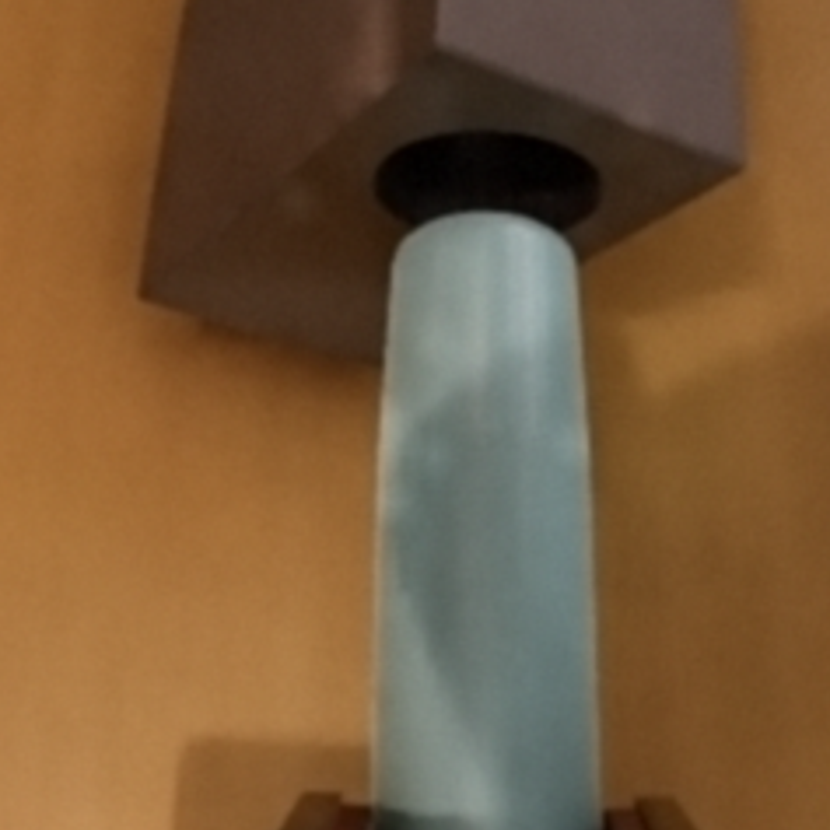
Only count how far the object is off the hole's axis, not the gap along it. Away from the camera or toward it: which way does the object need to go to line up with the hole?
away

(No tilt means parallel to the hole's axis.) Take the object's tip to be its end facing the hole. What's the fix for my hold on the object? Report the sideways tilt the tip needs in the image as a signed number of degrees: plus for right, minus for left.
2°
